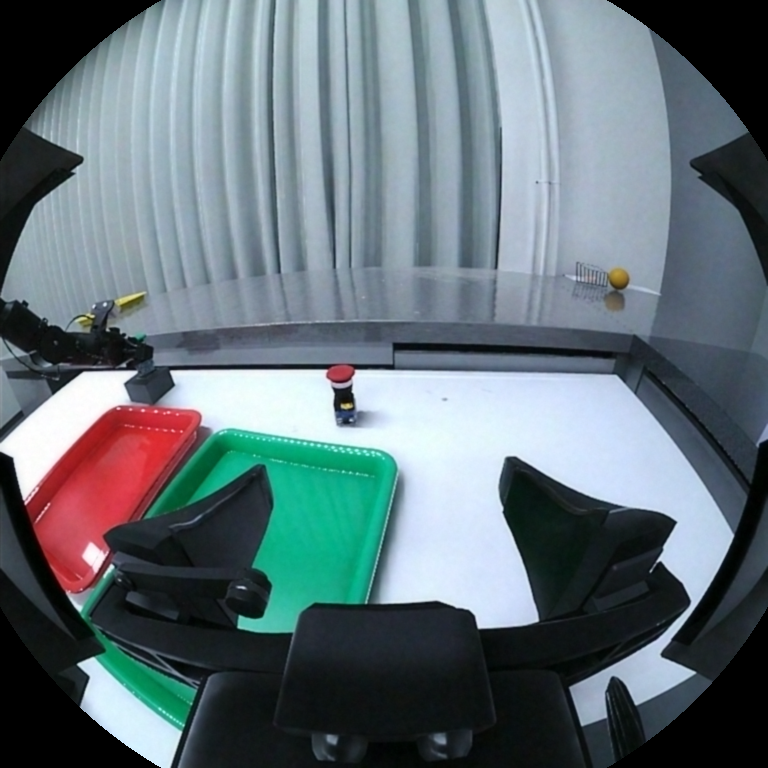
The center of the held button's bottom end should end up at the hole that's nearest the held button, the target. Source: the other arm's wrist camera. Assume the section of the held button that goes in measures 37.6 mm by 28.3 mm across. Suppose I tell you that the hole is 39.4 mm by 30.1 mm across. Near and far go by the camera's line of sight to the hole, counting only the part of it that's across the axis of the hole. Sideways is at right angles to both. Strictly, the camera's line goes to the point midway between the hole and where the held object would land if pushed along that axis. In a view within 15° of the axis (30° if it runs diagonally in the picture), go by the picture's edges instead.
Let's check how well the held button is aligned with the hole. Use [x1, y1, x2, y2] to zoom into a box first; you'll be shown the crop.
[100, 300, 200, 400]
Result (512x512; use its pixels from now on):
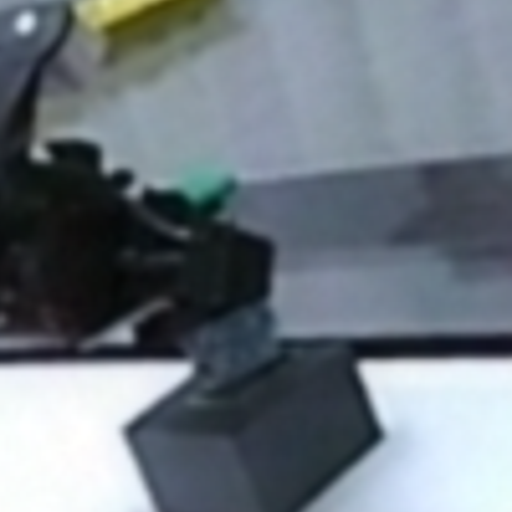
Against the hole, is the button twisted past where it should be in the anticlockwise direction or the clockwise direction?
clockwise
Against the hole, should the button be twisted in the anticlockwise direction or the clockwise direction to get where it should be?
anticlockwise
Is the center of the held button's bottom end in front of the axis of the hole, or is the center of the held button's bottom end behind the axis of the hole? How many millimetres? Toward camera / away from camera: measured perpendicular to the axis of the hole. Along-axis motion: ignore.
Can't tell exactly from this view: probably between 10.0 mm in front and 18.0 mm behind. A closer look or another angle would help.
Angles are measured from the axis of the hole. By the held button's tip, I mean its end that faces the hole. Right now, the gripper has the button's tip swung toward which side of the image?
Left
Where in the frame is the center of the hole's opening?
(245, 376)
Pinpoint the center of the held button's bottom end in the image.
(235, 363)
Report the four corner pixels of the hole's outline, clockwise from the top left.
(192, 400), (256, 351), (298, 352), (233, 402)
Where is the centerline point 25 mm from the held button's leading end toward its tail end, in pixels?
(220, 305)
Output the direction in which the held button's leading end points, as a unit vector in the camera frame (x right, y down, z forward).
[-0.03, 0.89, 0.45]
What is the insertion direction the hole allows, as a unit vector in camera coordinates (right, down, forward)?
[0.05, 0.86, 0.51]
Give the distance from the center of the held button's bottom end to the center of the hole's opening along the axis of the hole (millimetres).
3.9
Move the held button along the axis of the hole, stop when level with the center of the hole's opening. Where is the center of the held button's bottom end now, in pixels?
(238, 372)
